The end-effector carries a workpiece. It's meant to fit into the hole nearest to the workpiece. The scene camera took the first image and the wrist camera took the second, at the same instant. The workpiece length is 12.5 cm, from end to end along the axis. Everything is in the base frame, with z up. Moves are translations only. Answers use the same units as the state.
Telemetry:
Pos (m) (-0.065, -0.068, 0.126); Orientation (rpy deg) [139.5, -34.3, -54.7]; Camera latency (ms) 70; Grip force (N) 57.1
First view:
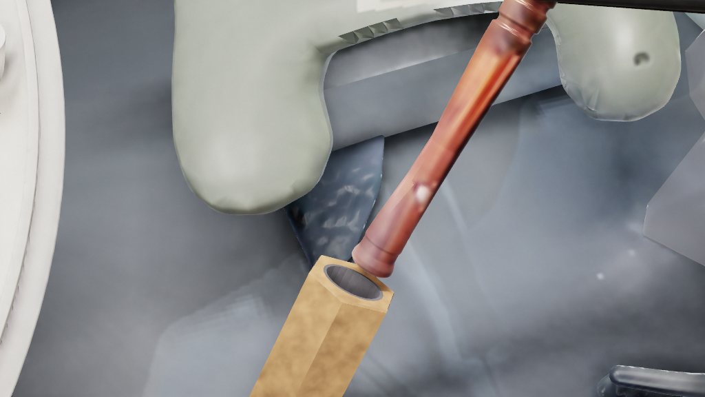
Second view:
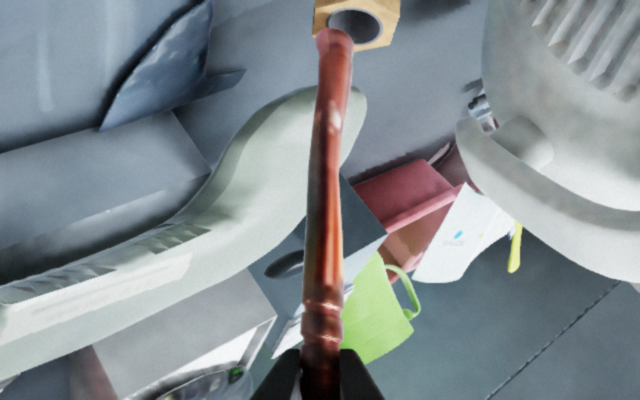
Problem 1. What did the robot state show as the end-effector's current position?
(-0.065, -0.068, 0.126)
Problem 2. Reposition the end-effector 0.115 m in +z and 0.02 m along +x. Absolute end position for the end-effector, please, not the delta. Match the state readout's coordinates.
(-0.045, -0.068, 0.241)
